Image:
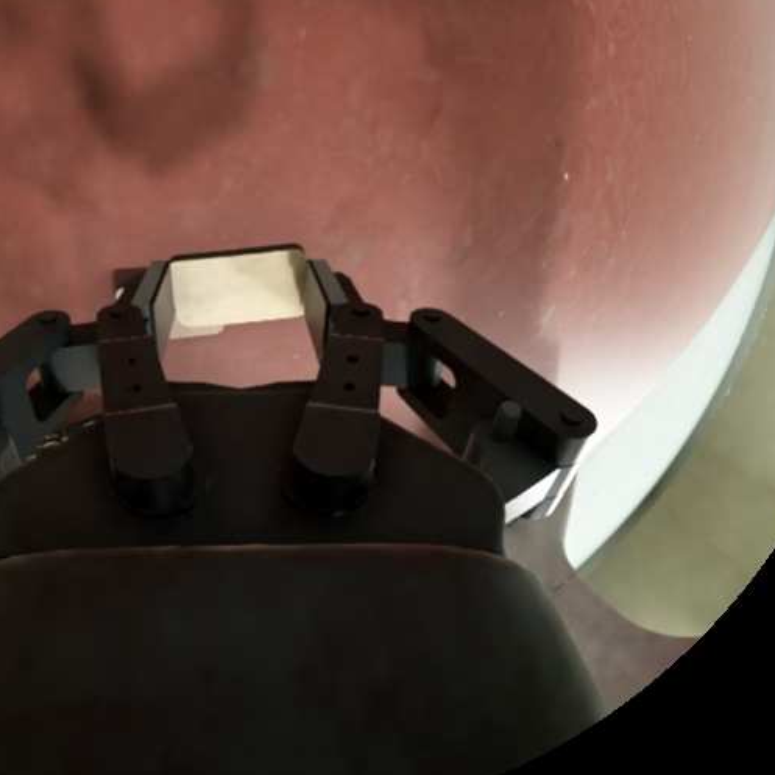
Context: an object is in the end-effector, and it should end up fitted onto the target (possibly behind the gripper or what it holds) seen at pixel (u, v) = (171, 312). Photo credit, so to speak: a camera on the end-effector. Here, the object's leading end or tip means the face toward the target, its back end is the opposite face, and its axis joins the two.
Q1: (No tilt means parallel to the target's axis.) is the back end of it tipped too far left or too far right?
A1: left
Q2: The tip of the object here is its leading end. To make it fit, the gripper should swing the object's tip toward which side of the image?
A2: Left
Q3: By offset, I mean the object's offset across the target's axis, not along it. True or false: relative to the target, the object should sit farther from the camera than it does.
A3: True
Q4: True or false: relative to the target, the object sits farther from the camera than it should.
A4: False
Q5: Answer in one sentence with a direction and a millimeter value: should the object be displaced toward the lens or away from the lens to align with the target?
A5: It should be displaced 21.4 mm away from the lens.
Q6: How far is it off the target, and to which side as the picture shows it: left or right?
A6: 29.1 mm to the right
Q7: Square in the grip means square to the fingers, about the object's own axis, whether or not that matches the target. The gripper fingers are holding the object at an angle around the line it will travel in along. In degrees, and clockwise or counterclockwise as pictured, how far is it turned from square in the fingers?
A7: 6 degrees, counterclockwise
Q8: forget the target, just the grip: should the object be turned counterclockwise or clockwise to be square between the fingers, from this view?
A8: clockwise
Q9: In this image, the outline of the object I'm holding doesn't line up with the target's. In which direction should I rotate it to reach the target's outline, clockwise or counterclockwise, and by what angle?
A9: Clockwise, 9°.
